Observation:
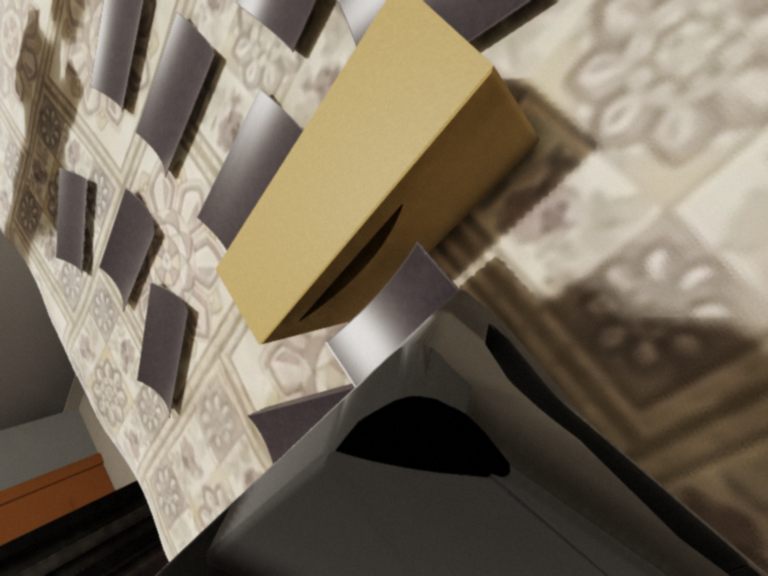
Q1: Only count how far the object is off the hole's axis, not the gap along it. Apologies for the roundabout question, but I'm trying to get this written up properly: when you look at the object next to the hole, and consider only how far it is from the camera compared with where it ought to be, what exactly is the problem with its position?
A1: It's too far from the camera
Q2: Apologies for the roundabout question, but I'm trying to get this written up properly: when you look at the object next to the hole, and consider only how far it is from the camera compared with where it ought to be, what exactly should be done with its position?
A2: Move it closer to the camera
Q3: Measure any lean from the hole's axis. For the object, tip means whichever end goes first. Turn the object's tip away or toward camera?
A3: toward
